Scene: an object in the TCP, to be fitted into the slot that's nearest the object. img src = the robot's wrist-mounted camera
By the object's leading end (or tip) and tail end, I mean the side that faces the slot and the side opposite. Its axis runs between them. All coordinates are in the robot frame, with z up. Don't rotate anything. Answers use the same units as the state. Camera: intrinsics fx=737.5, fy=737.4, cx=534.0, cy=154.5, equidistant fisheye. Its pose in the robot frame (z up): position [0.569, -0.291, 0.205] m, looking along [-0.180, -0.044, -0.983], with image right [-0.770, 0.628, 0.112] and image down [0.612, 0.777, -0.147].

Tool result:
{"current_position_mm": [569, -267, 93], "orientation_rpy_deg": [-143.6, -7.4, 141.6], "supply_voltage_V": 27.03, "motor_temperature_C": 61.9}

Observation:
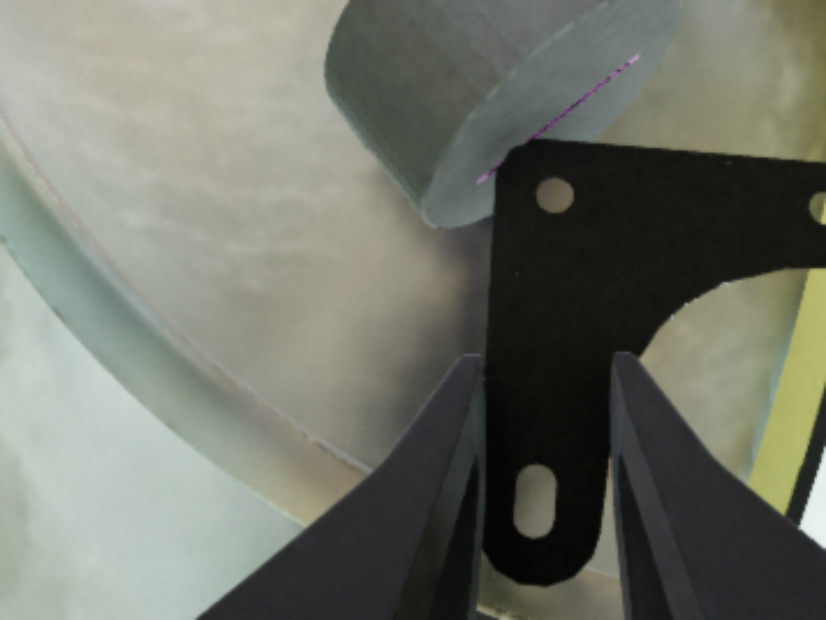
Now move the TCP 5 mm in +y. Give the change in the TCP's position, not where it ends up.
[0, 5, 0]
